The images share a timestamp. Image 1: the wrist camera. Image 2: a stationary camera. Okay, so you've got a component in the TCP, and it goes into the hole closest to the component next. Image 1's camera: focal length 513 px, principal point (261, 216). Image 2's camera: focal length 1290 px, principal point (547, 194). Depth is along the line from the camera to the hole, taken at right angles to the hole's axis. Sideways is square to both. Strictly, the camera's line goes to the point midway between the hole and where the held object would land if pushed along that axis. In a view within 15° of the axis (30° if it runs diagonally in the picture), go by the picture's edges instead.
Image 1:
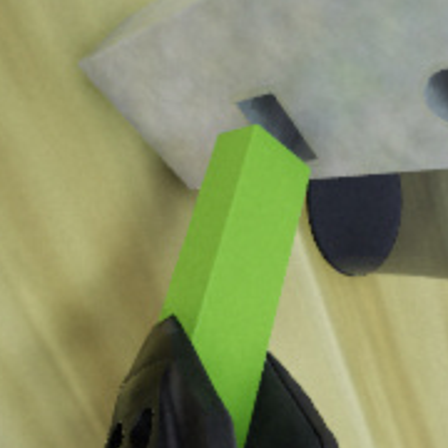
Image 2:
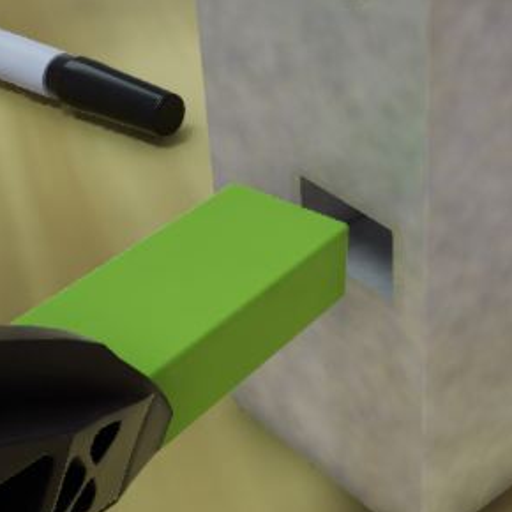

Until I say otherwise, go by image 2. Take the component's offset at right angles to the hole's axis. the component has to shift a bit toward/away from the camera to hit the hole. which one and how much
away, 1.4 mm
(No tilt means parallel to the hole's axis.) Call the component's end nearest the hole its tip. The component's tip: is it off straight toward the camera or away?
Away, by 15°.
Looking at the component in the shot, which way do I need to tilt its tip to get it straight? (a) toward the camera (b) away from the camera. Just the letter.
a
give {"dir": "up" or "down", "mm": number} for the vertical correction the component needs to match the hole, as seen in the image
{"dir": "down", "mm": 4.4}
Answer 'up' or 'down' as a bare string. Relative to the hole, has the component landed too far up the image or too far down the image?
up
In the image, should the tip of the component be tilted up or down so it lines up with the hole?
down
